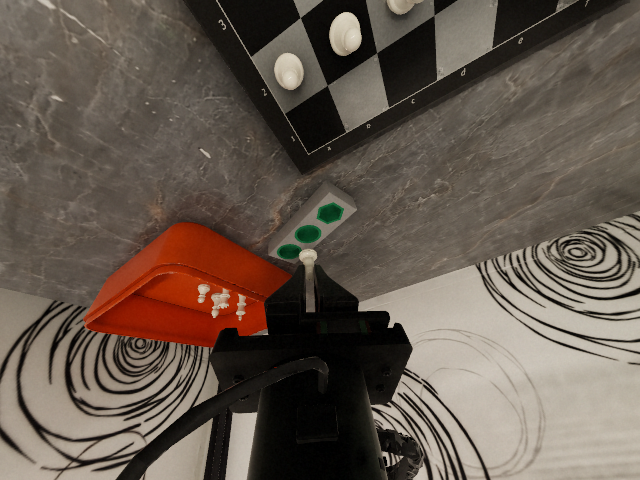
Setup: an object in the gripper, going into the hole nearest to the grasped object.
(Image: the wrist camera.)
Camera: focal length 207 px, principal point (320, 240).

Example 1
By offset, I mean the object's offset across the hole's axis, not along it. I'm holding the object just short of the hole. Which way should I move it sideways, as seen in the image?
Right.
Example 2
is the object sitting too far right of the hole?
no
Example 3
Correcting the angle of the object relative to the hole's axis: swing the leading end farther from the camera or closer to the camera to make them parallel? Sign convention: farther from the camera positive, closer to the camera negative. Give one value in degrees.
1.1
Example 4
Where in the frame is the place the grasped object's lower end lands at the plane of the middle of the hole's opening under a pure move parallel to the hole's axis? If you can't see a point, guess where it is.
(306, 237)
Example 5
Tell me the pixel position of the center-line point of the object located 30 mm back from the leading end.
(310, 279)
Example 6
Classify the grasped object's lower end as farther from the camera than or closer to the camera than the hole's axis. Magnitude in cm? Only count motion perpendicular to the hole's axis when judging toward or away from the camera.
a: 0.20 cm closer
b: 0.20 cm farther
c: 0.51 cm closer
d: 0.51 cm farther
d
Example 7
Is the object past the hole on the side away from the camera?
Yes
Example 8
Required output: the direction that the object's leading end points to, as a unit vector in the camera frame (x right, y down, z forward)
[-0.11, -0.77, 0.63]
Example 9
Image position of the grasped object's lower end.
(307, 253)
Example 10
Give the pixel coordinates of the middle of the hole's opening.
(308, 234)
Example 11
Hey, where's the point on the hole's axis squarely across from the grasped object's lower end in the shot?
(310, 250)
